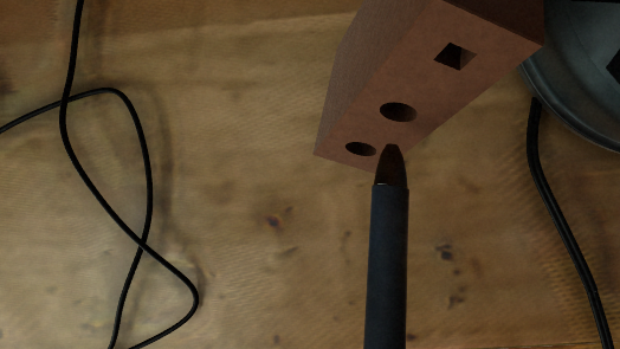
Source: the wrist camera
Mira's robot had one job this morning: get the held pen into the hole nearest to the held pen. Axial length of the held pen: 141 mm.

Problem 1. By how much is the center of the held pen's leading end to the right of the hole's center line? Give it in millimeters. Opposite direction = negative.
-0.5

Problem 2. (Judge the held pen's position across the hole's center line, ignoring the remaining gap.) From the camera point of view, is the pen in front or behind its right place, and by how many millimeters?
Behind, 2.5 mm

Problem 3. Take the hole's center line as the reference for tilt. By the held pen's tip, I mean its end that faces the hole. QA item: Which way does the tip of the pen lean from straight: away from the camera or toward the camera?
The tip leans 7.3° toward the camera.

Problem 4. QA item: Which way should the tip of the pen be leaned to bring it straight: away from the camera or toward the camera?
The tip should be leaned 7.3° away from the camera.

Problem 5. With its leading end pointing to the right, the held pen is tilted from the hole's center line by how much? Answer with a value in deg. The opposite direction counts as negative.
-5.7

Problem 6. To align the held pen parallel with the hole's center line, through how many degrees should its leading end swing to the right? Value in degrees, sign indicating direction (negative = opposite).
5.7
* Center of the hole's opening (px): (398, 112)
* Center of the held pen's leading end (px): (392, 144)
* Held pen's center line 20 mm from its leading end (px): (389, 216)
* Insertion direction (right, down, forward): [0.14, -0.89, 0.43]
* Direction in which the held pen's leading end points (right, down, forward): [0.05, -0.95, 0.31]

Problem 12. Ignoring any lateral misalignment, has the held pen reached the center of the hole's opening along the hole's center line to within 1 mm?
No
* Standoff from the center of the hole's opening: 8.9 mm
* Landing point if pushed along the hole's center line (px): (396, 116)
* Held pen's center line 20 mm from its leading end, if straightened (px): (382, 213)
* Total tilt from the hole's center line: 9.2°
